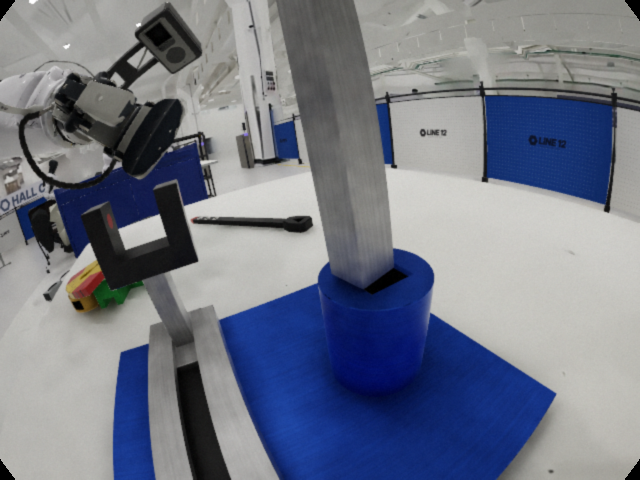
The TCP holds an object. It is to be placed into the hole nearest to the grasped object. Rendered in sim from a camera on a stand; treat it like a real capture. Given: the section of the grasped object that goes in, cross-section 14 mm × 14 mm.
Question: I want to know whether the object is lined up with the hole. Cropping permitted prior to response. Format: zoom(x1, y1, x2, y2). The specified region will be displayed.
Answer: zoom(260, 120, 490, 350)
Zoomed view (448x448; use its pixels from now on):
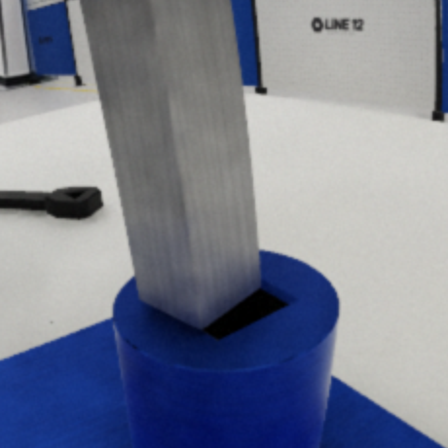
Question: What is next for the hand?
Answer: Swing the object's top 4° to the right, pivoting on its lower end. Roll it 9° clockwise, as seen from its top. Move the object 3.9 mm to the right and 0.9 mm further from the camera. Then guide it straight in.
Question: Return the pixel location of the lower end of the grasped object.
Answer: (200, 295)
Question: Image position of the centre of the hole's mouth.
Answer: (225, 297)
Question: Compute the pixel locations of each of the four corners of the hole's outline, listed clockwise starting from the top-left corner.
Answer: (159, 295), (231, 265), (293, 299), (217, 338)
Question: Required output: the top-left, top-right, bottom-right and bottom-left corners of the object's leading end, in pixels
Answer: (137, 301), (199, 264), (263, 288), (201, 333)
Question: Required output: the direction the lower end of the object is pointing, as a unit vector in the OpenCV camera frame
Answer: [0.19, 0.89, 0.41]
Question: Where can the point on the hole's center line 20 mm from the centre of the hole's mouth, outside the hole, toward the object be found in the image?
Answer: (221, 176)
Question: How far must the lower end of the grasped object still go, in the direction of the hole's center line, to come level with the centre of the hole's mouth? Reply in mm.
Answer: 1.2 mm
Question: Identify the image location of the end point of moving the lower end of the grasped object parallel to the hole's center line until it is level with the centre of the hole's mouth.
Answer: (200, 301)
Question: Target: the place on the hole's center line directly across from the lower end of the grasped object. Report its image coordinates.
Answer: (225, 291)
